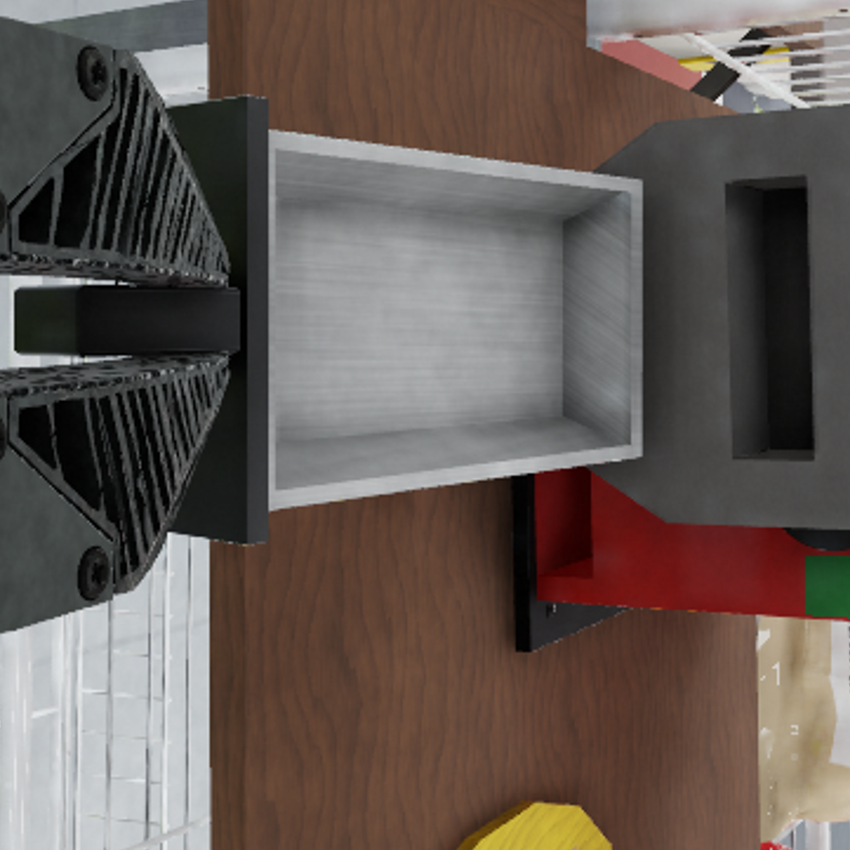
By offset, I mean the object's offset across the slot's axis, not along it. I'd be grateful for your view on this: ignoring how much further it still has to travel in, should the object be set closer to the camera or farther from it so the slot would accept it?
closer
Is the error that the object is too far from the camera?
Yes
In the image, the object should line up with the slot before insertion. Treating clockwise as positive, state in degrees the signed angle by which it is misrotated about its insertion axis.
+2°
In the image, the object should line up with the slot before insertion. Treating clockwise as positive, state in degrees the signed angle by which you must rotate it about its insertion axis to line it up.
-2°
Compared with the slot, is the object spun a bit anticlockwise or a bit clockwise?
clockwise
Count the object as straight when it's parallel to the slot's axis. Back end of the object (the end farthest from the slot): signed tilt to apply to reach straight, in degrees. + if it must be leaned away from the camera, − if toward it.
-12°
